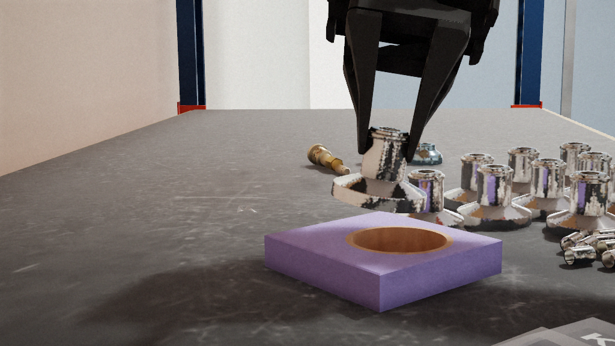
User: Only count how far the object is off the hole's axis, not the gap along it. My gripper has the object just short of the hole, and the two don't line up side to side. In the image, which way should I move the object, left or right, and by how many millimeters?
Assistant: Right, 12.7 mm

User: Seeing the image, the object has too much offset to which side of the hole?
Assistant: The left

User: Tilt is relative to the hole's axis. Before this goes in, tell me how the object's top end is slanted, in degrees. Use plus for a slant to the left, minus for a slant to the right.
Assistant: -9°
